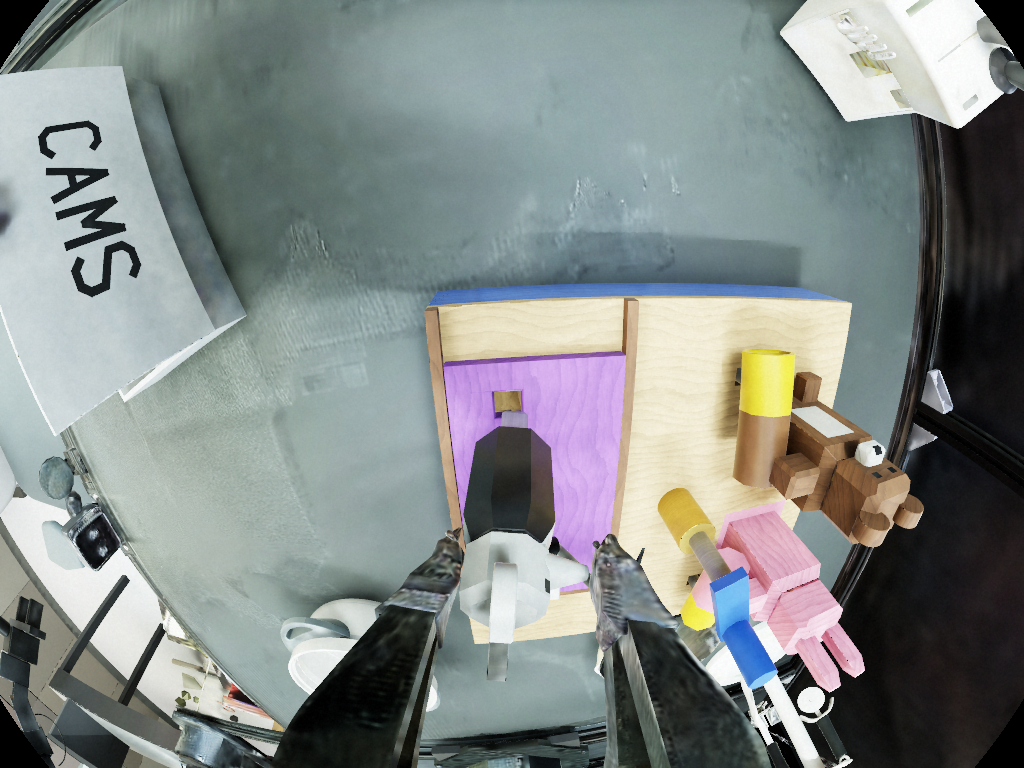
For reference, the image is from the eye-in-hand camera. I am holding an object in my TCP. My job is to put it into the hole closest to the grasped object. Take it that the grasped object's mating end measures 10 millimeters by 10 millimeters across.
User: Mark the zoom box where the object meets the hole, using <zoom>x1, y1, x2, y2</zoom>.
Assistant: <zoom>470, 360, 580, 470</zoom>
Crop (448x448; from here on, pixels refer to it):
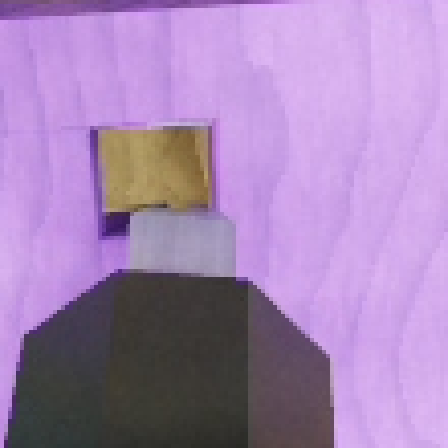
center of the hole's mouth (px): (156, 182)
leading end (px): (181, 236)
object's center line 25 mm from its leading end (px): (172, 400)
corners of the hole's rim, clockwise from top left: (93, 131), (213, 123), (216, 231), (100, 239)
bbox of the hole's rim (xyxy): [93, 123, 216, 239]
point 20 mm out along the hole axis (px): (172, 274)
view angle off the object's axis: 34.4°
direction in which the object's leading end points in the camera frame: [0.04, -0.50, 0.87]
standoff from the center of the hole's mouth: 4 mm
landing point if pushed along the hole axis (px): (178, 220)

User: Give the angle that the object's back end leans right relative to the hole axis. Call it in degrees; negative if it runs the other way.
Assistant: -7.9

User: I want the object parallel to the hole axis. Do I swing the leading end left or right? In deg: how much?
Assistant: left, 7.9°

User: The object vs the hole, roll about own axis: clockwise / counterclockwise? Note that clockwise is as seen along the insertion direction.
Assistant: clockwise

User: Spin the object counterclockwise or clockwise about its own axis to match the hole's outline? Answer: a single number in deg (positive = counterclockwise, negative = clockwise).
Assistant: 5.7

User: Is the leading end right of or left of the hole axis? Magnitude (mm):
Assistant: right, 1 mm

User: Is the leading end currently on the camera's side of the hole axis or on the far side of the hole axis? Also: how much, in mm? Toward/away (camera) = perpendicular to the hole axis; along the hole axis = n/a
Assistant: far side, 5 mm

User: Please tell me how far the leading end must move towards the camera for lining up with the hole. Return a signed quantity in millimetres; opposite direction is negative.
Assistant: 5

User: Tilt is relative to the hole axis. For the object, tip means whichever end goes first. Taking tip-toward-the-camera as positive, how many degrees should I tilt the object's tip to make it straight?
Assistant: -7.3 degrees

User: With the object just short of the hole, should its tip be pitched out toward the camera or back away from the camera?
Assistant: Back away from the camera
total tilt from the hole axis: 10.7°
